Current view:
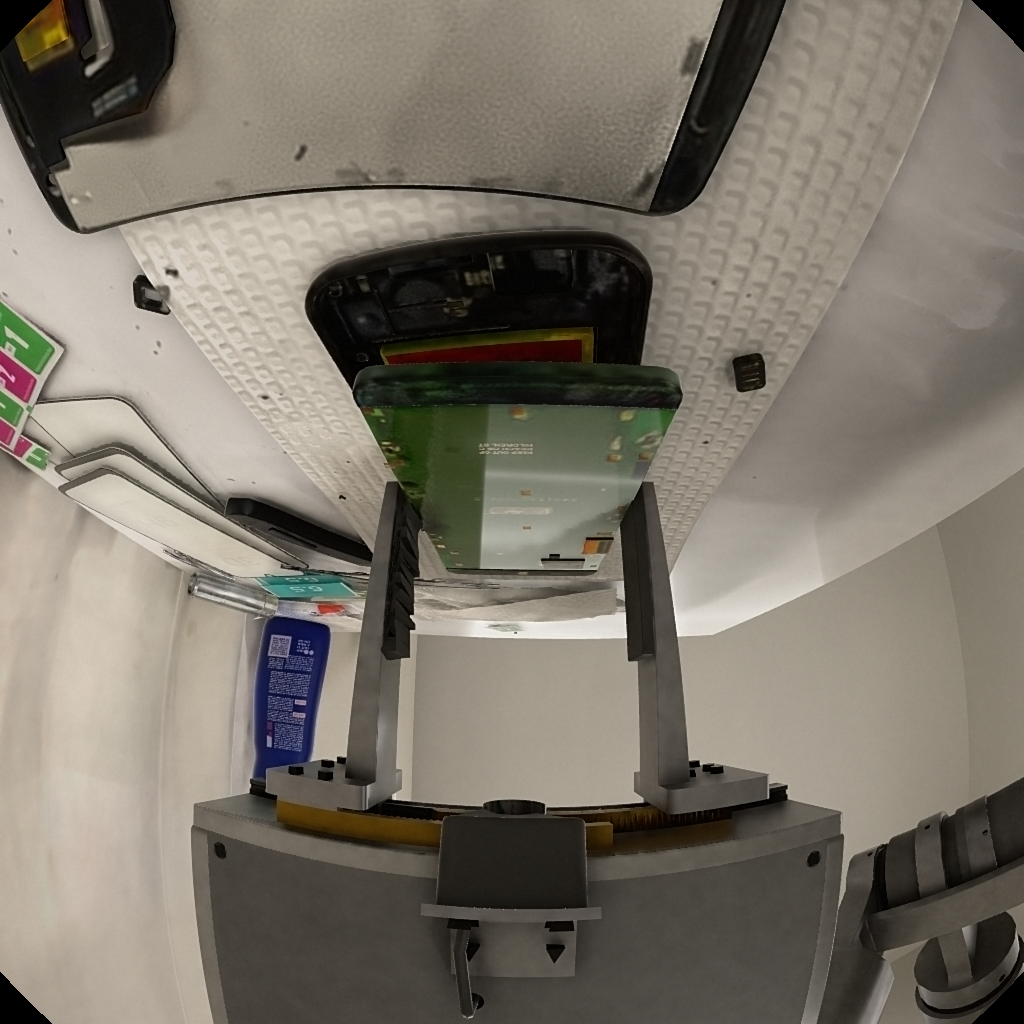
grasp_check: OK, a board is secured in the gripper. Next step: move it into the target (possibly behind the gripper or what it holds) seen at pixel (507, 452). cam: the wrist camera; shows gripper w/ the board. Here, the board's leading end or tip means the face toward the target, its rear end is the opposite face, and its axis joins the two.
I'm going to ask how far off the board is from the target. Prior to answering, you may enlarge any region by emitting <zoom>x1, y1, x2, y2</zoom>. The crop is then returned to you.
<zoom>190, 90, 800, 700</zoom>
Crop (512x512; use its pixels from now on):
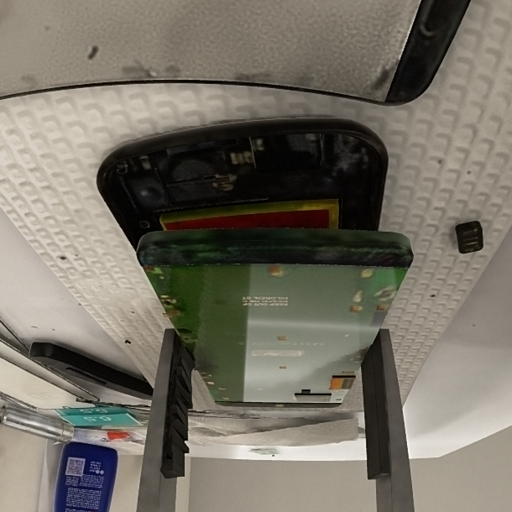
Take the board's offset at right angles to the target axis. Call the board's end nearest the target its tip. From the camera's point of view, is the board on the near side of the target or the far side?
The far side.
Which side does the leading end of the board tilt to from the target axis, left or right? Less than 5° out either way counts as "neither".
neither
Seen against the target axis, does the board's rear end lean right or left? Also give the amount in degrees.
left, 1°
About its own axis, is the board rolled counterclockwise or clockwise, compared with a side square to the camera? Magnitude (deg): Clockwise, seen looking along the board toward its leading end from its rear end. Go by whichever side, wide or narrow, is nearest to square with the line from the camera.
counterclockwise, 1°
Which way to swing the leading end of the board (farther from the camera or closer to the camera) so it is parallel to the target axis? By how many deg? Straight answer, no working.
farther, 1°
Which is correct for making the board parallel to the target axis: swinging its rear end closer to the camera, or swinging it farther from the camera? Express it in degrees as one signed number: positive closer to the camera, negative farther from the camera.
1
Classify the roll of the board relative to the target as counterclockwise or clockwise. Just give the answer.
clockwise
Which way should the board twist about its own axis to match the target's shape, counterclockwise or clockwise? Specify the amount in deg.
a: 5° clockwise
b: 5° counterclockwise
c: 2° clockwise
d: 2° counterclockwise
b
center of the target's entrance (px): (266, 304)
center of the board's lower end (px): (277, 349)
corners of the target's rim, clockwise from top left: (85, 165), (387, 130), (351, 371), (218, 376)
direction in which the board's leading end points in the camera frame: [0.02, -0.92, 0.38]
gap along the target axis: 12.1 mm
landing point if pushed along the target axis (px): (277, 320)
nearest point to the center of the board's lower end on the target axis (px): (266, 335)
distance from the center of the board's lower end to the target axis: 12.3 mm
